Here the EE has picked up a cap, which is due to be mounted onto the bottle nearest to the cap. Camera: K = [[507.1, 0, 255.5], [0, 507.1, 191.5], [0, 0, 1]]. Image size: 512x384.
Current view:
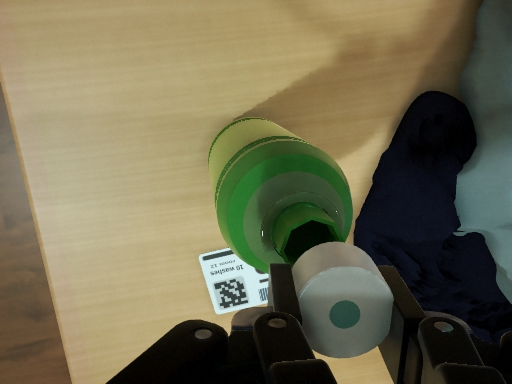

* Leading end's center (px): x=333, y=283
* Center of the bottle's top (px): x=313, y=248
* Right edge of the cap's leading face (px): x=378, y=283
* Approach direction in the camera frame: [-0.12, -0.22, 0.97]
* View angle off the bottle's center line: 23 degrees
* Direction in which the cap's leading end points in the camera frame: [-0.02, -0.26, 0.96]
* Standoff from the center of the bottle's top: 21.2 mm
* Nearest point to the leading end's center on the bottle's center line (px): x=328, y=269
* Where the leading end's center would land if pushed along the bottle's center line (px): x=317, y=260
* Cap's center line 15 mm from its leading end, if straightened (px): x=346, y=303

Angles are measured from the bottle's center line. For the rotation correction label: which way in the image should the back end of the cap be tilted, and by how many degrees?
Right, 6°

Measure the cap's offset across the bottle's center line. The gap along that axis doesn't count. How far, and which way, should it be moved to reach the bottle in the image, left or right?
1.9 mm left

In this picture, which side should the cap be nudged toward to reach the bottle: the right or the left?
It should be nudged toward the left.

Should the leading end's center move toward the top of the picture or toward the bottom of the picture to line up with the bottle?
Up

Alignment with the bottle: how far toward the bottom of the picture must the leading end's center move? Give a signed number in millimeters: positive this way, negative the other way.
-4.9

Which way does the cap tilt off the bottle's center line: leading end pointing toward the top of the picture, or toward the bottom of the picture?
Up

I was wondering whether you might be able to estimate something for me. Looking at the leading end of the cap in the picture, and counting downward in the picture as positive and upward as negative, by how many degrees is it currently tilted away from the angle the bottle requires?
-2°
